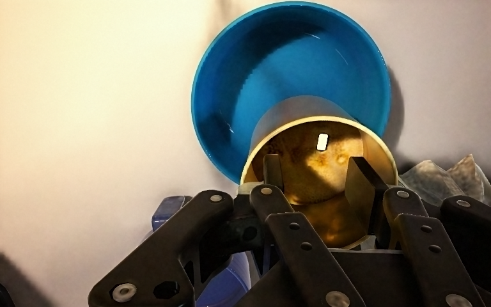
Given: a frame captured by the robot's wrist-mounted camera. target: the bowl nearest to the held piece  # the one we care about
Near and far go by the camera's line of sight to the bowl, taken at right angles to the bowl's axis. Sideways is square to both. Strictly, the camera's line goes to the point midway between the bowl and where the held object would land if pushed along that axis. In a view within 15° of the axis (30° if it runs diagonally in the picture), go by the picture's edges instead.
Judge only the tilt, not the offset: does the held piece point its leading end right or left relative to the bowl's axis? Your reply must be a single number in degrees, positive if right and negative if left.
1

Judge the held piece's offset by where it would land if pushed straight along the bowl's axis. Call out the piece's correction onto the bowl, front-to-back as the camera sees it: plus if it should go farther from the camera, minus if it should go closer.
-25 mm

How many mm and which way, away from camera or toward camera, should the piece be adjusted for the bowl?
25 mm toward the camera.

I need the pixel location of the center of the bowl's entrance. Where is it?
(289,110)

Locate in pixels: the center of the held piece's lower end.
(303,148)

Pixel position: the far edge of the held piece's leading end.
(319,192)

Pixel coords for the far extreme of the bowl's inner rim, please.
(317,189)

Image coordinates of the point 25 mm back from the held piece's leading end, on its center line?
(308,165)

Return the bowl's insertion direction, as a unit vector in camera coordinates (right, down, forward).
[0.04, -0.36, 0.93]

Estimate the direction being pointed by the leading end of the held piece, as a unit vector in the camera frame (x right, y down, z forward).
[0.04, -0.39, 0.92]

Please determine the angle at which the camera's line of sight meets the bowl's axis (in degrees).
15

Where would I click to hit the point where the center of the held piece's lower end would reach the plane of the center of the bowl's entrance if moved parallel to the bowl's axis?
(302,146)

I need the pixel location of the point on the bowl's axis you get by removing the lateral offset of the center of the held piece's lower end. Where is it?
(289,111)
